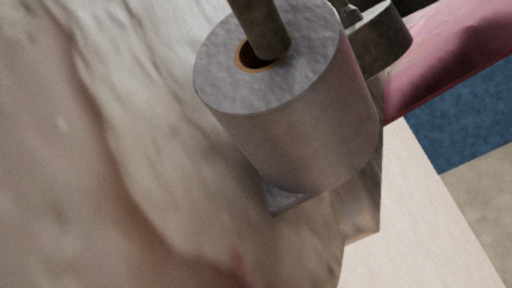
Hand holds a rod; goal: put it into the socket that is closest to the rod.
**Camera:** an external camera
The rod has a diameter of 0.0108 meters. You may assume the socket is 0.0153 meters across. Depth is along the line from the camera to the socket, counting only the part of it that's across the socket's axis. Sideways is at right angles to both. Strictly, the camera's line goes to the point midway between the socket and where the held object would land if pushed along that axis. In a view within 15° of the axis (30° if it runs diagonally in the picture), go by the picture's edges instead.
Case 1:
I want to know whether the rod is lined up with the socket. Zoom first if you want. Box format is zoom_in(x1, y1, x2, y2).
zoom_in(200, 0, 340, 140)
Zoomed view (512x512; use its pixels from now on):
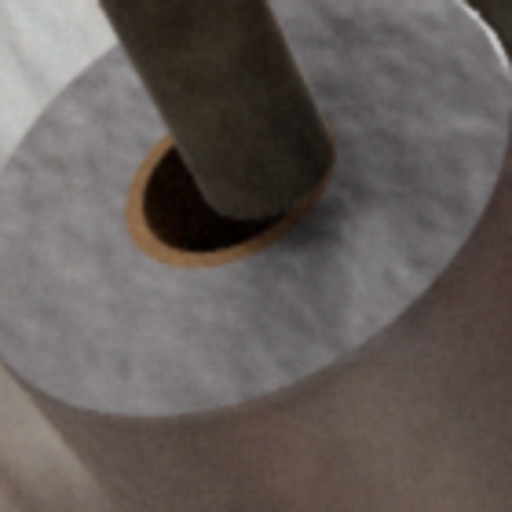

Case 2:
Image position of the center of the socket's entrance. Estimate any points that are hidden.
(229, 177)

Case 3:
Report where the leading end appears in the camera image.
(271, 172)

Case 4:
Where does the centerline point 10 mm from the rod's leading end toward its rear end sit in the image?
(222, 75)

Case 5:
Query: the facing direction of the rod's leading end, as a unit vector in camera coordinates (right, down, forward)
[0.38, 0.58, 0.72]

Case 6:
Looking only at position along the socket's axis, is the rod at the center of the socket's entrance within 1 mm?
No

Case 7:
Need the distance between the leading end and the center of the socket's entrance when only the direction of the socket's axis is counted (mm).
4

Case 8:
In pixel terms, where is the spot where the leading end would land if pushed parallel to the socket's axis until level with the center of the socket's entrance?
(288, 202)

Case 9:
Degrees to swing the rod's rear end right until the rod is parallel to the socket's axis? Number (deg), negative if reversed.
-2.1

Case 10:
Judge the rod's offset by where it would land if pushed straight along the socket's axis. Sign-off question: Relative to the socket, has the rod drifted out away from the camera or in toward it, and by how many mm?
In toward the camera, 6 mm

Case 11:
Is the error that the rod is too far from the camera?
No

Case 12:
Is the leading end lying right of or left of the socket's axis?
Right

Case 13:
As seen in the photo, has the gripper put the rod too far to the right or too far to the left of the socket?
It has put it too far to the right.
